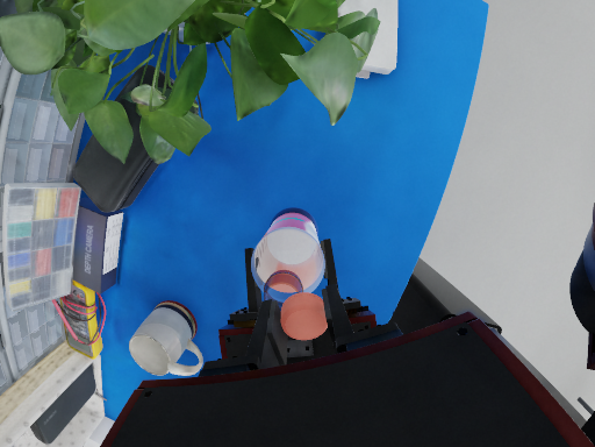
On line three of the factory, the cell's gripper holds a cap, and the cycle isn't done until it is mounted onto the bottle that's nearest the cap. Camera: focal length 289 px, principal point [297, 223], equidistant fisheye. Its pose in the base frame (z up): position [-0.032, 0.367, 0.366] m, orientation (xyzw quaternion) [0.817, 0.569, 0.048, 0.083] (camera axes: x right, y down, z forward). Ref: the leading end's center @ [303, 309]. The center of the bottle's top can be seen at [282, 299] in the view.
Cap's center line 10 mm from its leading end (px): [304, 319]
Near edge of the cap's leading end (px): [305, 291]
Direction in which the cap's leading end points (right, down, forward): [-0.03, -0.37, 0.93]
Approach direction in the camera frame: [0.02, -0.19, 0.98]
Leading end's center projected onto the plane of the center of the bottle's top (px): [303, 306]

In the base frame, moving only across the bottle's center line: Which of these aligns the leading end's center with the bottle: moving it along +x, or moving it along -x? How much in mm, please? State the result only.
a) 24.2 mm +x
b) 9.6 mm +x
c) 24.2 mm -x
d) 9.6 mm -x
d

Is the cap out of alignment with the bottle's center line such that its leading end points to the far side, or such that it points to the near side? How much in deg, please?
Near side, 10.6 degrees

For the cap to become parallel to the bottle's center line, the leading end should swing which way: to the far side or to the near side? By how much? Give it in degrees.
Far side, 10.6 degrees

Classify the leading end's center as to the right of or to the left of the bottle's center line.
Right

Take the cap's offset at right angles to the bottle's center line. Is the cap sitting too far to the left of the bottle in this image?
No

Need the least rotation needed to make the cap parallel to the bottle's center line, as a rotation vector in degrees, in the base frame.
[-1, -11, 0]

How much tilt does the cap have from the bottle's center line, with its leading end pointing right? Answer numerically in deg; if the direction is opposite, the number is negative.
-3.3

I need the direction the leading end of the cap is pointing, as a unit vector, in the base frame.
[-0.19, 0.02, -0.98]

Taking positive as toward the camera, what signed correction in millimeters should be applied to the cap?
+3.9 mm

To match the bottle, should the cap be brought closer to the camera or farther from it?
Closer

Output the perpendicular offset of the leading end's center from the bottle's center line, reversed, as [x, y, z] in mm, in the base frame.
[-9.6, -12.0, 0.0]
